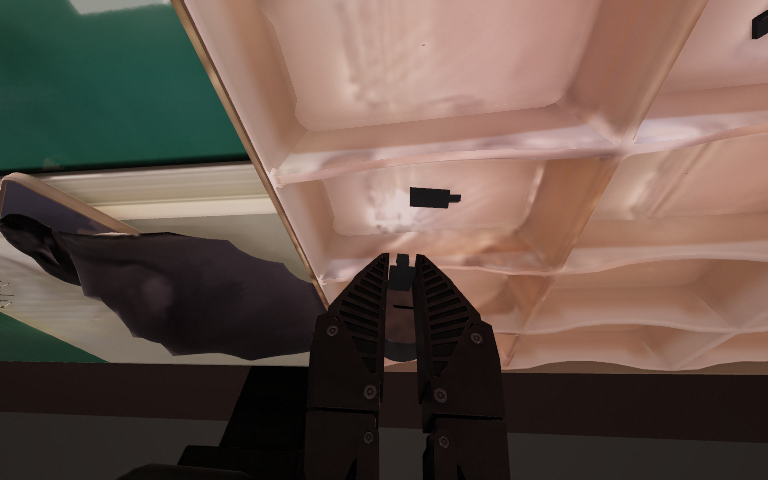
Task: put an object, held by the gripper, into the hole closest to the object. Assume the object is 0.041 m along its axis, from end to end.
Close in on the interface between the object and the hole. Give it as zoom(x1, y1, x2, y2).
zoom(310, 200, 450, 340)
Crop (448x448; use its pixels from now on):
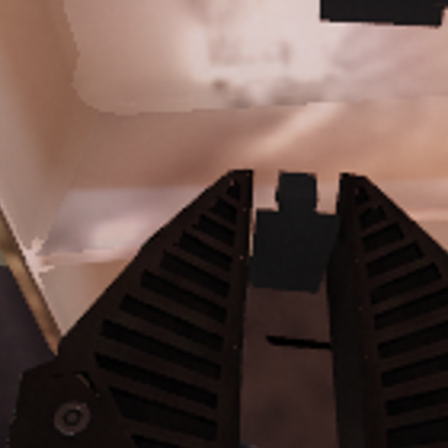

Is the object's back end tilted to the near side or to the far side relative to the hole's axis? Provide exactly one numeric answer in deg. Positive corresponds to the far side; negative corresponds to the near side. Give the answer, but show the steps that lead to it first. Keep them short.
If it were straight, the object would be seen about 35° from end-on
It's seen about 25° from end-on
Its back end leans 35 - 25 = 10° to the near side, so its leading end points to the far side
So: -10

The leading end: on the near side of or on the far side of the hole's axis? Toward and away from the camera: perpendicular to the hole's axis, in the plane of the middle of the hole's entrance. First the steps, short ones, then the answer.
Leading end at [282, 290], hole at [299, 343]
Gap along the axis ≈ 24.4 mm
Pushed straight in, it lands at [274, 355]
Its miss has a component of 16.1 px to the near side
Scale that way ≈ 3.97 px/mm
Offset = 16.1 / 3.97 = 4.1 mm
So: near side

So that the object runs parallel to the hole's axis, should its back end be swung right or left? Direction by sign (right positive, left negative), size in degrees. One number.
-1
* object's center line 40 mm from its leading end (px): [301, 183]
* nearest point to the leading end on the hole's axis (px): [310, 278]
